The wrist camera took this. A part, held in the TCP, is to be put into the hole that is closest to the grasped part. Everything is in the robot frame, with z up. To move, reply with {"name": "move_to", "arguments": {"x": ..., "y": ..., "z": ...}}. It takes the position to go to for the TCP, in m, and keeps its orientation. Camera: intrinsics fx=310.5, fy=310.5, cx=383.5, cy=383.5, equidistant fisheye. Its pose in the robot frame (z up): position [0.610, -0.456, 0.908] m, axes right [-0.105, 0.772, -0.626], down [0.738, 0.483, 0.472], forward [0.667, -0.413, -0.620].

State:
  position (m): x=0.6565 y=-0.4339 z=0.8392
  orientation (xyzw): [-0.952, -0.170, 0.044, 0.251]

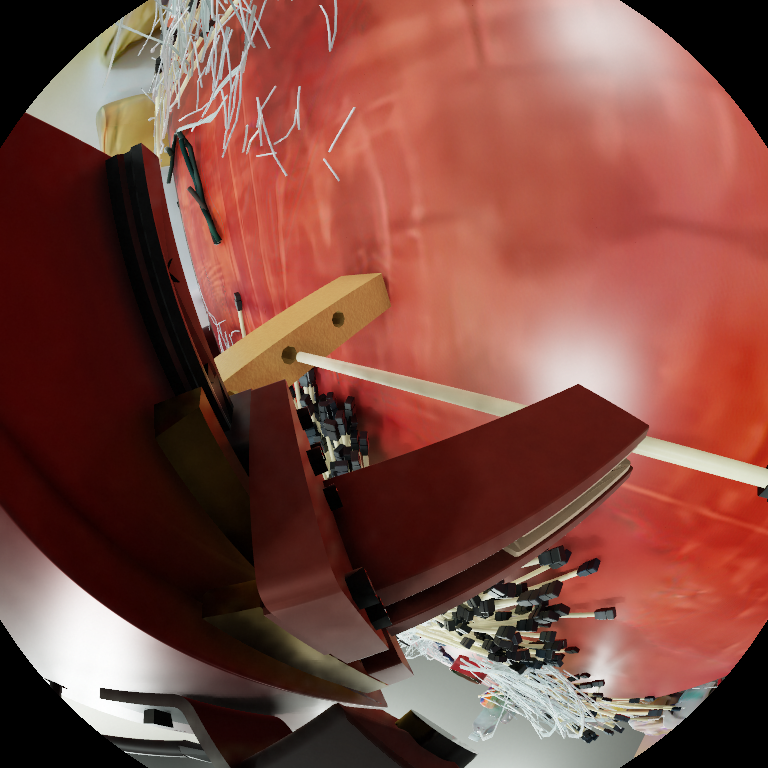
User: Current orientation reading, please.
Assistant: [-0.952, -0.170, 0.044, 0.251]
